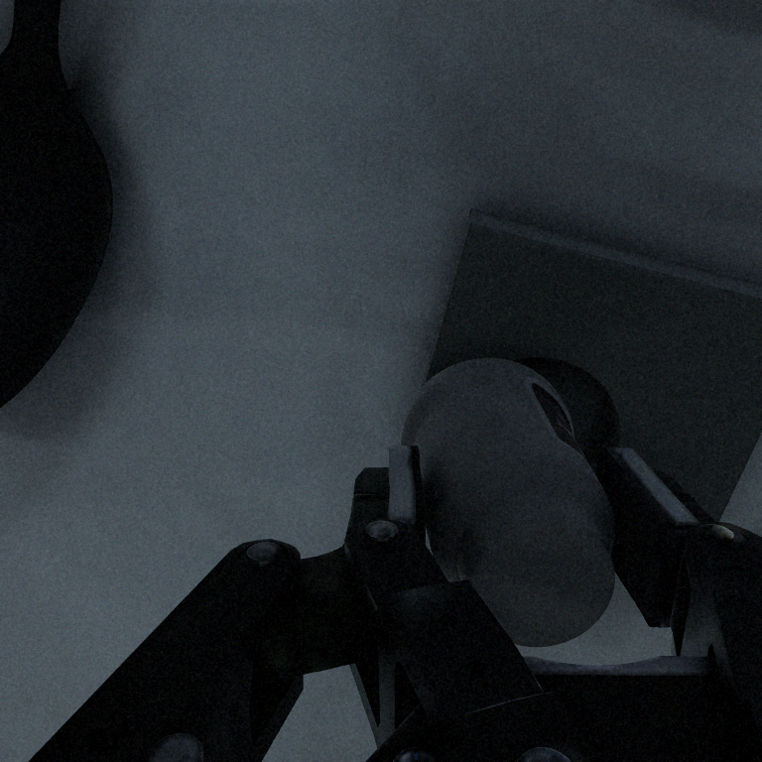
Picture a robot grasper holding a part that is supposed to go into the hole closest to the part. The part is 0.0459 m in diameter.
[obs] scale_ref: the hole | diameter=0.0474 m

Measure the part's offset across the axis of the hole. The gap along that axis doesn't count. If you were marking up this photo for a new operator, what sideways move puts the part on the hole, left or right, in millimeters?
Right, 14.0 mm

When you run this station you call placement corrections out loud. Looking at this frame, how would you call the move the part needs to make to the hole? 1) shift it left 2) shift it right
2

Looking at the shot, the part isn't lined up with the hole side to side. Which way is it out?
Left

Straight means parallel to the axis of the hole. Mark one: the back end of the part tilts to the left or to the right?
right

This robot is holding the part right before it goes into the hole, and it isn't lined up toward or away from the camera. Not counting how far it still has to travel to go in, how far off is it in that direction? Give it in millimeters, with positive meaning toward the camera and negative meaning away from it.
+6.6 mm

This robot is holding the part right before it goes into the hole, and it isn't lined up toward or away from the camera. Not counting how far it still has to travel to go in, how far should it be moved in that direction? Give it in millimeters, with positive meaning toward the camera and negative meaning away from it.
-6.6 mm

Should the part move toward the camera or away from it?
away
